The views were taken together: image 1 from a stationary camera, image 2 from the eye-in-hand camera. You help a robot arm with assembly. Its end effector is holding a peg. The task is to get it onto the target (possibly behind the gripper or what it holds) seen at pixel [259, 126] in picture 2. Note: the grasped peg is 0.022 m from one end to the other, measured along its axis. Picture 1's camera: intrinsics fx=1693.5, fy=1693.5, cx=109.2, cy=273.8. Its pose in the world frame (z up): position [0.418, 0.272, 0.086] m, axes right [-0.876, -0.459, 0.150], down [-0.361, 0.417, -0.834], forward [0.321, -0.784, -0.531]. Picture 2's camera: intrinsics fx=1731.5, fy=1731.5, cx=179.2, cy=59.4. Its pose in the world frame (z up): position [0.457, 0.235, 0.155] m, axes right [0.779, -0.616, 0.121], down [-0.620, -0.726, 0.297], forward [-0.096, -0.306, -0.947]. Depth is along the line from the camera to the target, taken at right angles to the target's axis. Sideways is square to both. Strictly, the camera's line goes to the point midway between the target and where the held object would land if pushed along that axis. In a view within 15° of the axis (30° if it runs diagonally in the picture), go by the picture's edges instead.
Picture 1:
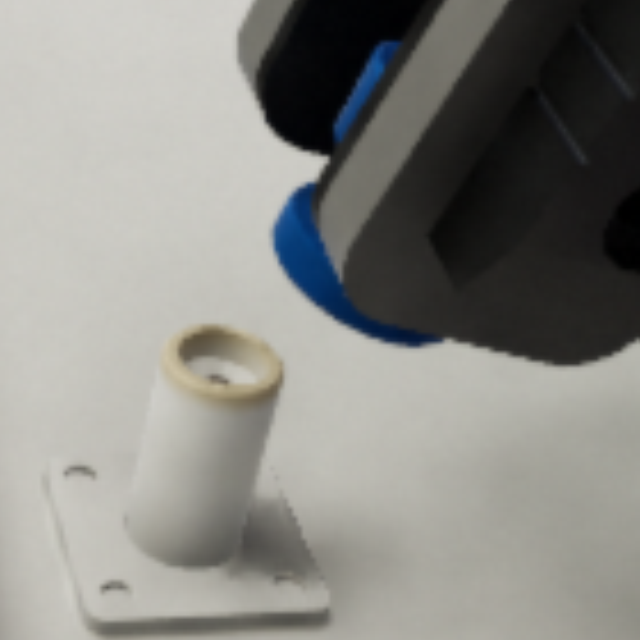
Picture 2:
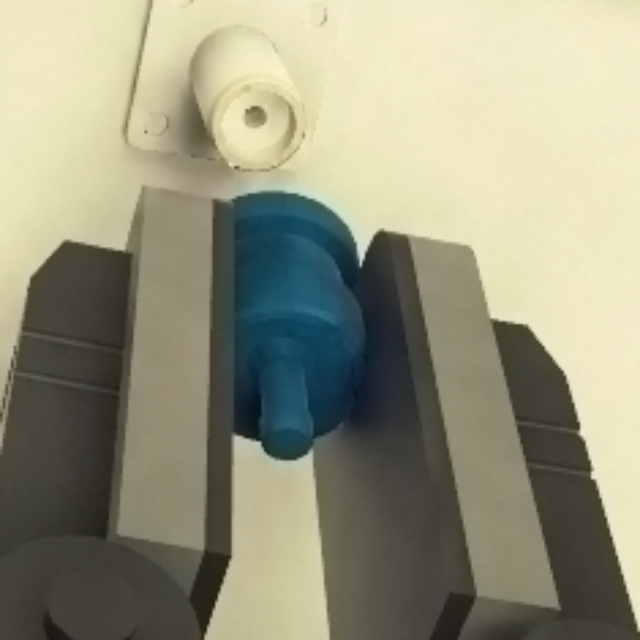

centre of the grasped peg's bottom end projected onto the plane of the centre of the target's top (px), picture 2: (262, 235)
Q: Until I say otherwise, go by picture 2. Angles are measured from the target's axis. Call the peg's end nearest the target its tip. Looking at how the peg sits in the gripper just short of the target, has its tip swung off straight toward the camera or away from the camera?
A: Its tip has swung 9° toward the camera.
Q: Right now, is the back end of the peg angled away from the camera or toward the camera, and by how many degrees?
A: Away from the camera, 9 degrees
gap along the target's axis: 4 mm
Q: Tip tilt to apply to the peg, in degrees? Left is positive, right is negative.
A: +11°
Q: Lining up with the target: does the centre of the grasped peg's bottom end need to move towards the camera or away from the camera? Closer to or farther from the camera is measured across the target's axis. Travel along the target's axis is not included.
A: towards
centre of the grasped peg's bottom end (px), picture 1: (359, 282)
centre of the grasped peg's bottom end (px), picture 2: (271, 256)
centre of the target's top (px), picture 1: (223, 356)
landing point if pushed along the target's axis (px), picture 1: (345, 336)
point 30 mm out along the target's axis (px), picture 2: (335, 280)
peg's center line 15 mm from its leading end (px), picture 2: (279, 379)
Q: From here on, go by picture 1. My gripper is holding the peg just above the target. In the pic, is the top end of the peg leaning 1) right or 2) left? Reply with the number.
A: 1
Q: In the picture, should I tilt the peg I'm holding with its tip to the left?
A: No
